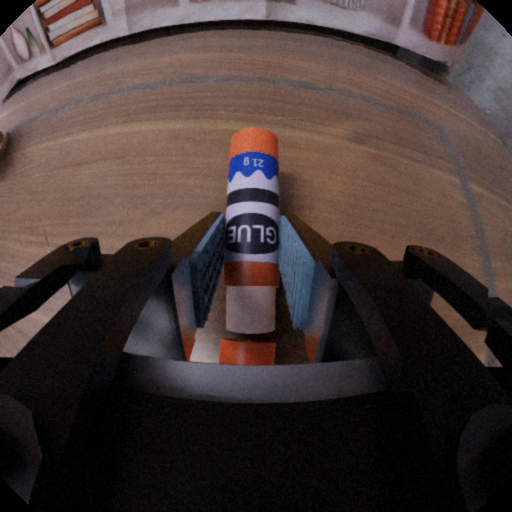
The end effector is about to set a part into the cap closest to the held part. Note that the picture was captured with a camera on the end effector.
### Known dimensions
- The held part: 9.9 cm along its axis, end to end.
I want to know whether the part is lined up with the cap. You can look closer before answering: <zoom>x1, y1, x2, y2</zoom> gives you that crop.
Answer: <zoom>140, 140, 370, 370</zoom>
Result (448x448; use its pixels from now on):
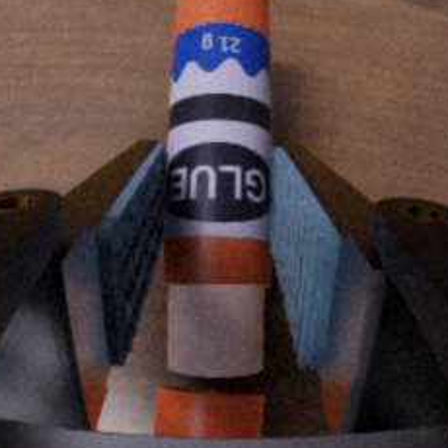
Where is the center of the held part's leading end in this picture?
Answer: x=214, y=367
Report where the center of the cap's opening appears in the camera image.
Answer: x=211, y=392
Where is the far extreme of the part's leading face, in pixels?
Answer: x=214, y=360
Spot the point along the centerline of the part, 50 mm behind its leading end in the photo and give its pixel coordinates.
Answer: x=219, y=164
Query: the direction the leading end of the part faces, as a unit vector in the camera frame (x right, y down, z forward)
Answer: [-0.02, 0.99, -0.13]
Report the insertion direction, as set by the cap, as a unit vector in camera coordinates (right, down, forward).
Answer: [-0.09, 0.94, -0.32]
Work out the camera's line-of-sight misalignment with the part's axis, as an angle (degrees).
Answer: 79 deg
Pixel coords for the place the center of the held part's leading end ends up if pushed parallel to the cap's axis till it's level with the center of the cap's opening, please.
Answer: x=212, y=392
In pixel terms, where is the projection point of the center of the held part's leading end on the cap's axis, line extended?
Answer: x=213, y=367
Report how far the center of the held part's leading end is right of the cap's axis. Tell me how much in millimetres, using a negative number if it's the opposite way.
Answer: 0
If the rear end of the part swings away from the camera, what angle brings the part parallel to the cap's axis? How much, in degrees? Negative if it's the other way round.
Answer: 11
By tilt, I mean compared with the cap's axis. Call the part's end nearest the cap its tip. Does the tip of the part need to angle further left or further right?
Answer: Further left
